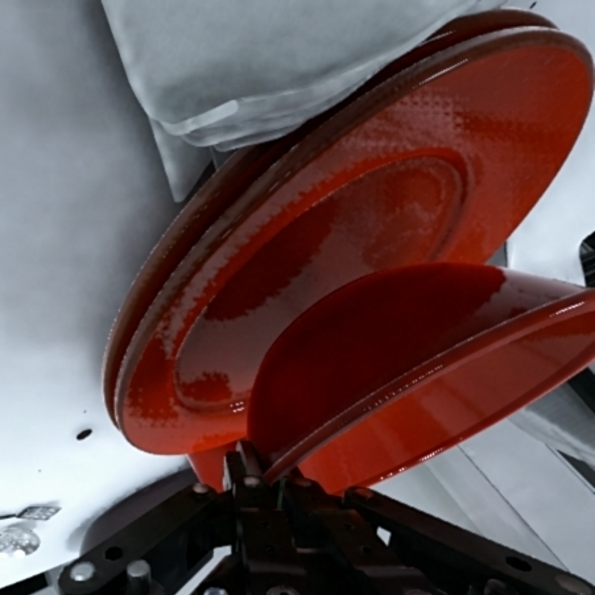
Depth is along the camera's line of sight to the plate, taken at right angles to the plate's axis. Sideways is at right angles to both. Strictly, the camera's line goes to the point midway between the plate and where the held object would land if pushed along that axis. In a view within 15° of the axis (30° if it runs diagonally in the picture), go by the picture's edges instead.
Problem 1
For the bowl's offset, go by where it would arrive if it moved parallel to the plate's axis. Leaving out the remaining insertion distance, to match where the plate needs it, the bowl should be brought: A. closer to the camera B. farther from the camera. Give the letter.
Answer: B
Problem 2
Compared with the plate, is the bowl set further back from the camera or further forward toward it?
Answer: Further forward
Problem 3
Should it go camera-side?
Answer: No.
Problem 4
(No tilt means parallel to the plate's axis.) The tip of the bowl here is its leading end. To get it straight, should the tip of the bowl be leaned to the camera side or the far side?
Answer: Lean it 9° to the camera side.
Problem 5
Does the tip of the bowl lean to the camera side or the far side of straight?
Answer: It leans to the far side, by 9°.
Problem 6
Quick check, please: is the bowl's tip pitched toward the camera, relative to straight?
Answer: No
